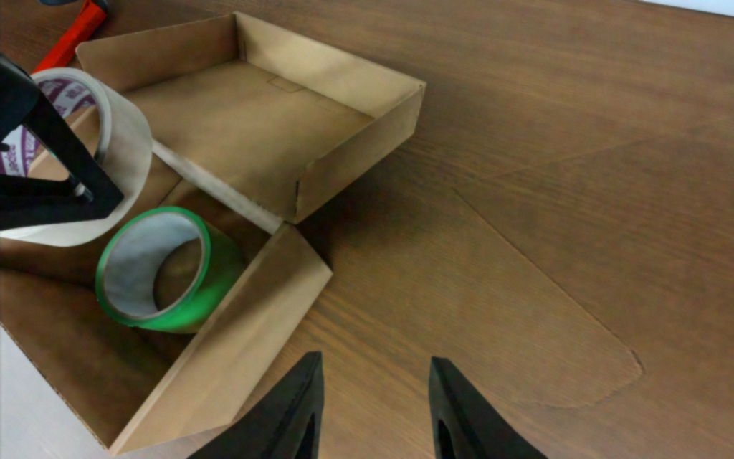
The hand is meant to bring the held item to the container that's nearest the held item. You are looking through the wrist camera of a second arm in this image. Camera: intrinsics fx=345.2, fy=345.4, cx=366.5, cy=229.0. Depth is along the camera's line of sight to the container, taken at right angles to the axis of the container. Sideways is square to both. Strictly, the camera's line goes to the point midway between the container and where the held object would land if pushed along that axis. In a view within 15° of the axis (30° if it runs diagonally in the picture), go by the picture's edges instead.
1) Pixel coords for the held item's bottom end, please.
(82, 167)

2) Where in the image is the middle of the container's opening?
(101, 237)

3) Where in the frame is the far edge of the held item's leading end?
(31, 143)

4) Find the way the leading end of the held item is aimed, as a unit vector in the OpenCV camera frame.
[0.20, 0.22, 0.96]

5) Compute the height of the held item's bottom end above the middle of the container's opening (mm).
25.1 mm

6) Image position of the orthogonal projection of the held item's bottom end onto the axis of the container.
(60, 220)

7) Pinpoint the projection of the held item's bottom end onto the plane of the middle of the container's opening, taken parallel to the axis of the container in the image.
(119, 189)

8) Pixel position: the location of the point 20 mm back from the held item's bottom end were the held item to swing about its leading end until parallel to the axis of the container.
(46, 145)

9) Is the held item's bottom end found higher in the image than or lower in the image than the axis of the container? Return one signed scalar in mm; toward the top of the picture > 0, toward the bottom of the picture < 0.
30.1

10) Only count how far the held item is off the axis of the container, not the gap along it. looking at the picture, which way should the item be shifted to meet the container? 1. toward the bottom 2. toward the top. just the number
1

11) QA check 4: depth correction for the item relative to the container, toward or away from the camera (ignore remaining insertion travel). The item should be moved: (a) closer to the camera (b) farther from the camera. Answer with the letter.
a

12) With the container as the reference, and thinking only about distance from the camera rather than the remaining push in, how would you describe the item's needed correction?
Closer to the camera
